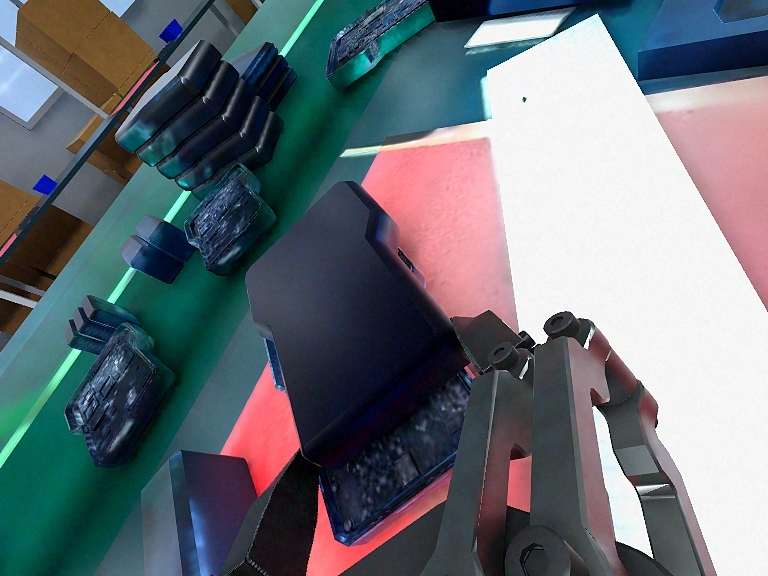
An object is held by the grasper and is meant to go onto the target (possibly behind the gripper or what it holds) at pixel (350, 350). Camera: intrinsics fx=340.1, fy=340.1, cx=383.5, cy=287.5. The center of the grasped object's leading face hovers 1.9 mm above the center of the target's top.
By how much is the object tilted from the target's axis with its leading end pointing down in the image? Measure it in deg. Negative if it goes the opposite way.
0

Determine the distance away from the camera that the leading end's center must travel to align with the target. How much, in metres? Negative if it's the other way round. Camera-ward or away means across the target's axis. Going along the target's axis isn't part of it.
-0.0174

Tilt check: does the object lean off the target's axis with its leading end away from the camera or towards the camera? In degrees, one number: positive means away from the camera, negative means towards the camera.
-1
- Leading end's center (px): (347,307)
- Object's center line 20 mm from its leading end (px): (323,290)
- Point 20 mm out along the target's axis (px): (325,337)
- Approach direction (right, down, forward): [0.53, 0.45, 0.72]
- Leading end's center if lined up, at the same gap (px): (348,349)
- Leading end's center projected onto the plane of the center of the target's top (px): (349,308)
